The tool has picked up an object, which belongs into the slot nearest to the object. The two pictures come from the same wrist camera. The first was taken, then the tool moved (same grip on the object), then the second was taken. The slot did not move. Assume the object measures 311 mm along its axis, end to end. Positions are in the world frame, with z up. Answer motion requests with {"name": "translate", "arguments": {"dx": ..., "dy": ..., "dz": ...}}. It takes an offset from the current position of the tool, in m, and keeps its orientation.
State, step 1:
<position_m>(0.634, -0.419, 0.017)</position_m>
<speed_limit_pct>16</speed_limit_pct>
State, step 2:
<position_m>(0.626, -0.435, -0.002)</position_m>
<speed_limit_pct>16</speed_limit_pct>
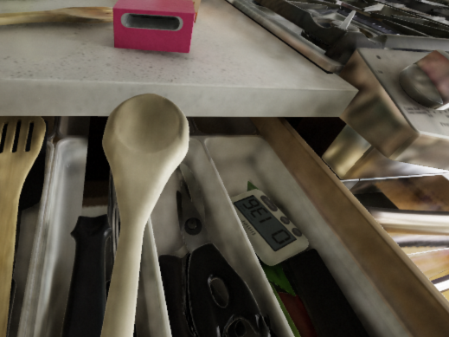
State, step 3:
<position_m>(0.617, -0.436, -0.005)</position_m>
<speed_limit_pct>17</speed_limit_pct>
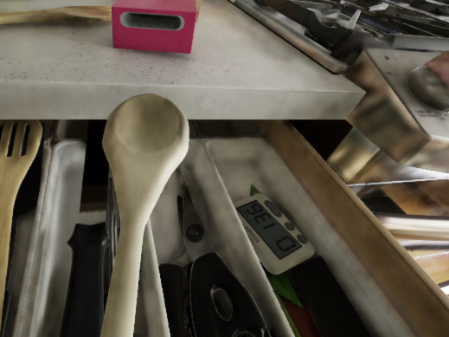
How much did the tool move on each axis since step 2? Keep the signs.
(-0.009, -0.001, -0.003)
